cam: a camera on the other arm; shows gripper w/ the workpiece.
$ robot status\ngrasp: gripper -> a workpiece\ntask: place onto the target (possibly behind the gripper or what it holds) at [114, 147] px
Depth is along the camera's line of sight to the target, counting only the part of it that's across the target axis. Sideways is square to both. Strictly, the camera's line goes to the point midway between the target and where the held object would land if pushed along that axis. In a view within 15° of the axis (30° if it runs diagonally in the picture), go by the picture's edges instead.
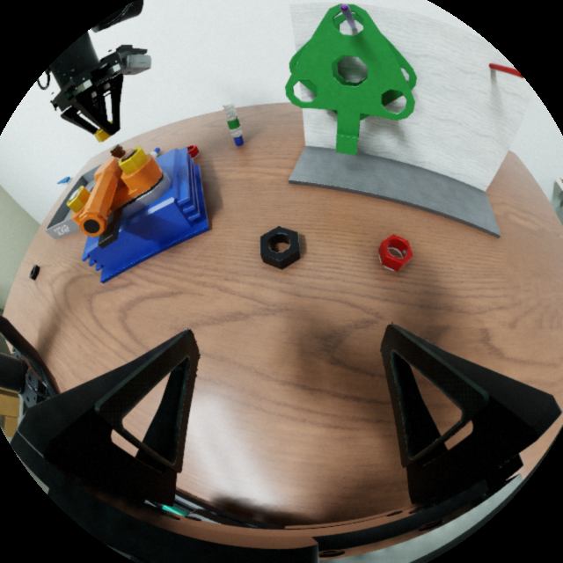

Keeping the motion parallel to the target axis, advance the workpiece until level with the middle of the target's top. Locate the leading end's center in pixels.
(115, 146)
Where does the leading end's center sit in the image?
(108, 135)
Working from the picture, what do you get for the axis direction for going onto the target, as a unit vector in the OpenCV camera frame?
[0.13, 0.43, 0.89]
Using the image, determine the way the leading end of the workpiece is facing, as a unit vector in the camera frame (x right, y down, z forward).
[0.07, 0.41, 0.91]
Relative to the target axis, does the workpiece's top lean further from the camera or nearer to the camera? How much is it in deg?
3.5° nearer
